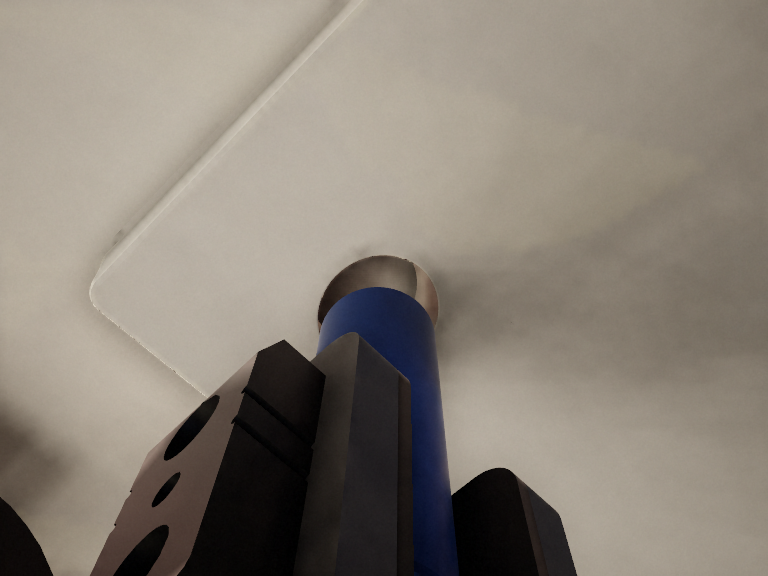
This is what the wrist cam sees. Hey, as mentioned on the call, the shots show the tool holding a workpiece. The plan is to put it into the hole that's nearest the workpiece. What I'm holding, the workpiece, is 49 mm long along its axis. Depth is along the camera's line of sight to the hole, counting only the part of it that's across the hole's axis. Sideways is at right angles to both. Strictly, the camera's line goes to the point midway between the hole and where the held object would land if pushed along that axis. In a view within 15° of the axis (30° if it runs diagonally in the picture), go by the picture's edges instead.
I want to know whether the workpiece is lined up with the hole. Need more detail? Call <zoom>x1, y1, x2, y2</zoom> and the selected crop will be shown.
<zoom>290, 190, 520, 420</zoom>
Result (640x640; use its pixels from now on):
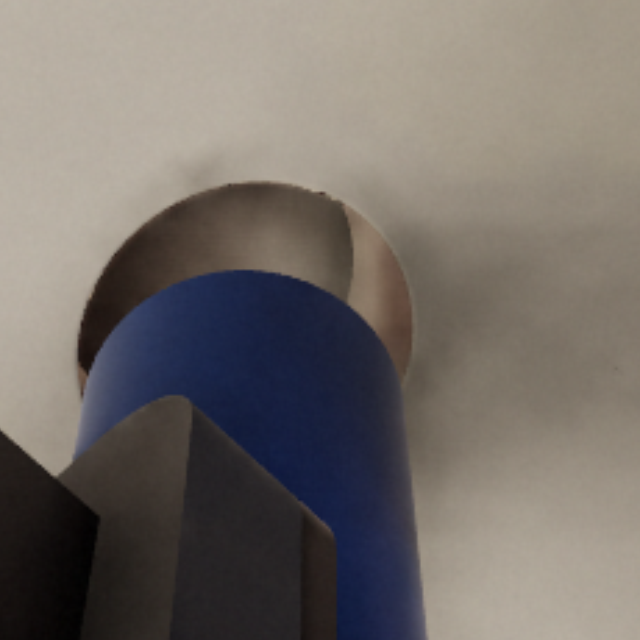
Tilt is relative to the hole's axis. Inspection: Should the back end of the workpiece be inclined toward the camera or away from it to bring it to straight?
The back end should be inclined 5° toward the camera.
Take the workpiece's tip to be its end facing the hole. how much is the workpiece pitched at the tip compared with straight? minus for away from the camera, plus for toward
+5°
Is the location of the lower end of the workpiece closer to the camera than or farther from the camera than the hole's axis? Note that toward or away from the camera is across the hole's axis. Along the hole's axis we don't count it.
Farther
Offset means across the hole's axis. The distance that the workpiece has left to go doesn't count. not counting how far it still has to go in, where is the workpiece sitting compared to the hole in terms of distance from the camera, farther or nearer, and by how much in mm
farther, 1 mm
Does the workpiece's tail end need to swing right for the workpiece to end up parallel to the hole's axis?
Yes
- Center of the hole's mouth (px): (246, 347)
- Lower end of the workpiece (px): (243, 414)
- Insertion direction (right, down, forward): [-0.15, -0.27, 0.95]
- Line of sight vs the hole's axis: 20°
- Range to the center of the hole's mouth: 11.8 cm
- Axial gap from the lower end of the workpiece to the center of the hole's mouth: 5 mm
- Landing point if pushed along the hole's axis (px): (229, 383)
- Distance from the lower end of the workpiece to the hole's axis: 2 mm
